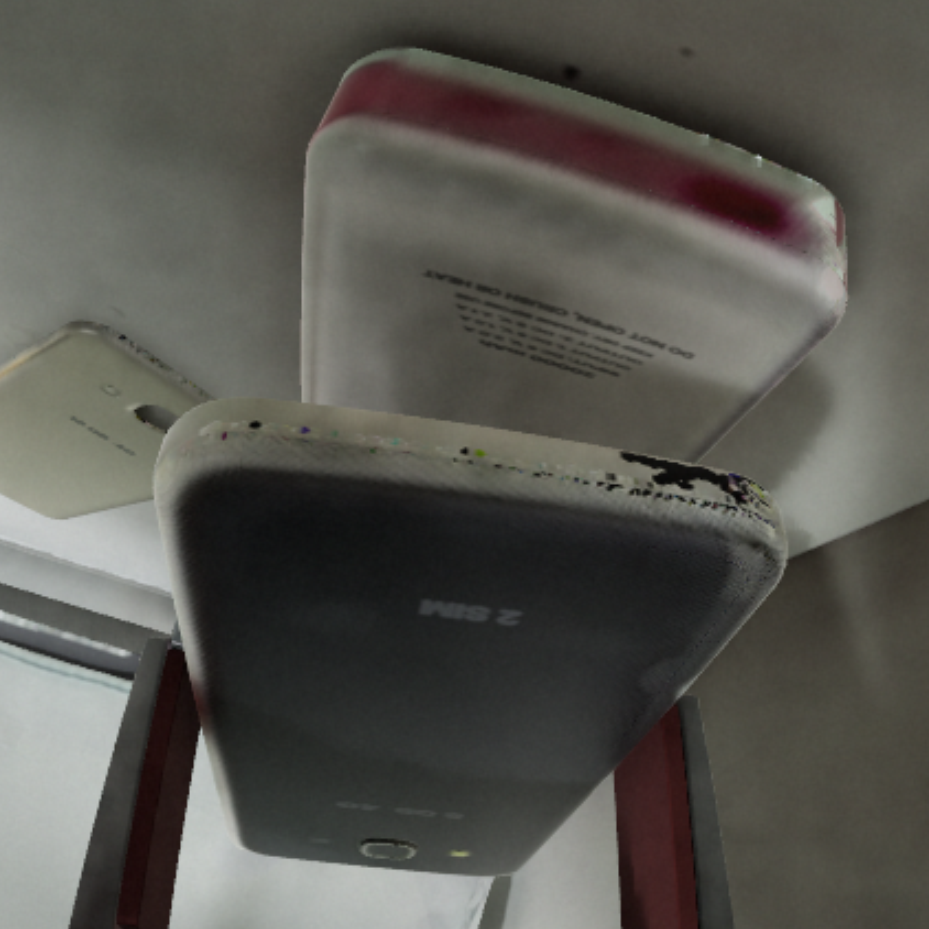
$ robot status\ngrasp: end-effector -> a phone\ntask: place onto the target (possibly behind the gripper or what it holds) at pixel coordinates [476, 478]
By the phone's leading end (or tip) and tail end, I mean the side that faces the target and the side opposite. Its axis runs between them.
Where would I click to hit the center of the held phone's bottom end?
[412, 717]

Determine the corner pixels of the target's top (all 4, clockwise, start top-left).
[321, 161], [835, 327], [540, 620], [307, 558]

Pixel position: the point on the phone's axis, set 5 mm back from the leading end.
[410, 743]

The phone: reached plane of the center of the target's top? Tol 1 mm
no

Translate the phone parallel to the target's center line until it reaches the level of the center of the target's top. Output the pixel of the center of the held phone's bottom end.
[471, 470]

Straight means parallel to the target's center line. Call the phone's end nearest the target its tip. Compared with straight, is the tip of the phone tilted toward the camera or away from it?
The tip is tilted 16° away from the camera.

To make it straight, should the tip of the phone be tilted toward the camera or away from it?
The tip should be tilted 16° toward the camera.

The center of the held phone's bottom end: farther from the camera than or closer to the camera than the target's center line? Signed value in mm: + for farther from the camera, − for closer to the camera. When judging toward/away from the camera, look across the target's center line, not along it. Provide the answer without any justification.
-3.2

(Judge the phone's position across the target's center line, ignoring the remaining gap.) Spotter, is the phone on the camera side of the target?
Yes

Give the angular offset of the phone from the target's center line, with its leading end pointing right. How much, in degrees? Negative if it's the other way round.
-9

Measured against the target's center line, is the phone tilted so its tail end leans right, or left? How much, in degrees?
right, 9 deg

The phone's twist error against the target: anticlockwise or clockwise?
The twist error is anticlockwise.

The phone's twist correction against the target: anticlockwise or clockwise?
The twist correction is clockwise.

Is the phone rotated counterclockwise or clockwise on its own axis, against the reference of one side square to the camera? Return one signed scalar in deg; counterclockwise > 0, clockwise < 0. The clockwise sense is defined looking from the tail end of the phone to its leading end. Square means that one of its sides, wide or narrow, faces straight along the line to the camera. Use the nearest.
-6

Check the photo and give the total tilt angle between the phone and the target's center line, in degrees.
18 deg
